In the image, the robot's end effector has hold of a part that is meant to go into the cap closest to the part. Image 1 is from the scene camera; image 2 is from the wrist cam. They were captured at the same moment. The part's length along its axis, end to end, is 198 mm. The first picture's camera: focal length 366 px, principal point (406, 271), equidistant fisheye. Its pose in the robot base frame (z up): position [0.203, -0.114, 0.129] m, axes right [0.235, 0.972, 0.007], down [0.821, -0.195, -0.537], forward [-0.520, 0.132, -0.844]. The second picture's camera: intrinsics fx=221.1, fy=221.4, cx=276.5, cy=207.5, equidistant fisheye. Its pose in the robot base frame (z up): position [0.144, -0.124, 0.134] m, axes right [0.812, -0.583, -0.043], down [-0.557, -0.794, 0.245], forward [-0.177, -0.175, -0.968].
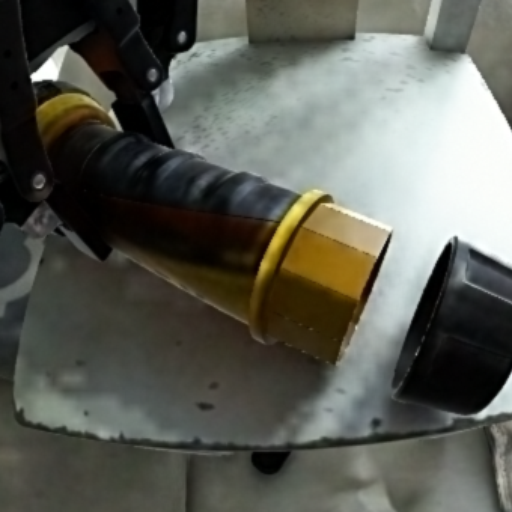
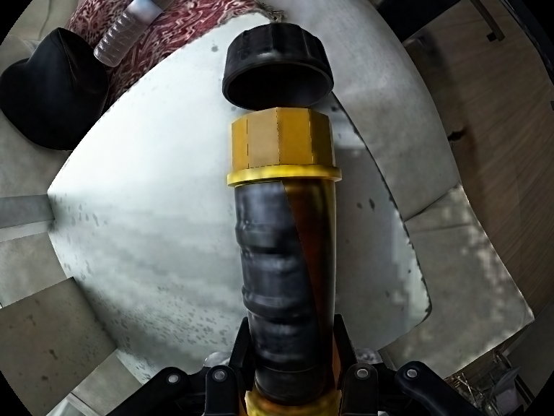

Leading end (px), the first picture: (365, 297)
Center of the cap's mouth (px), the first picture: (421, 315)
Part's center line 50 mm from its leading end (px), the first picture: (226, 238)
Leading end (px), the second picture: (281, 127)
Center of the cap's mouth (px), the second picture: (278, 91)
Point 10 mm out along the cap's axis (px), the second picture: (279, 110)
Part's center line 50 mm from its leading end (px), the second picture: (287, 237)
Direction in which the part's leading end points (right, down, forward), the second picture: [-0.06, -1.00, -0.03]
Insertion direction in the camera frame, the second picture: [-0.07, -1.00, -0.04]
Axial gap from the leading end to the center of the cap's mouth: 17.7 mm
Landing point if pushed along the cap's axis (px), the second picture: (278, 93)
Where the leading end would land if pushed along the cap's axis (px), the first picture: (419, 318)
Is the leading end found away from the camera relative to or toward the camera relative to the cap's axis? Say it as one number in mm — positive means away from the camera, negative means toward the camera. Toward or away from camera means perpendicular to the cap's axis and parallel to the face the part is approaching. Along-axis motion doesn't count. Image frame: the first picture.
2.2
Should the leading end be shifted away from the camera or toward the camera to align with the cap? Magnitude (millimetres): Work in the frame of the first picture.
Toward, 2.2 mm
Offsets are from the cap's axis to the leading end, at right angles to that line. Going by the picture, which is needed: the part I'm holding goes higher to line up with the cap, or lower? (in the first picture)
higher
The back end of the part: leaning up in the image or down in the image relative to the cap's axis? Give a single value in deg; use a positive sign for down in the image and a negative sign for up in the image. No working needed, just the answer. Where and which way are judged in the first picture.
-0.8
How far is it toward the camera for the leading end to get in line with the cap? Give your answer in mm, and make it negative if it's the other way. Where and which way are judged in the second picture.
2.5
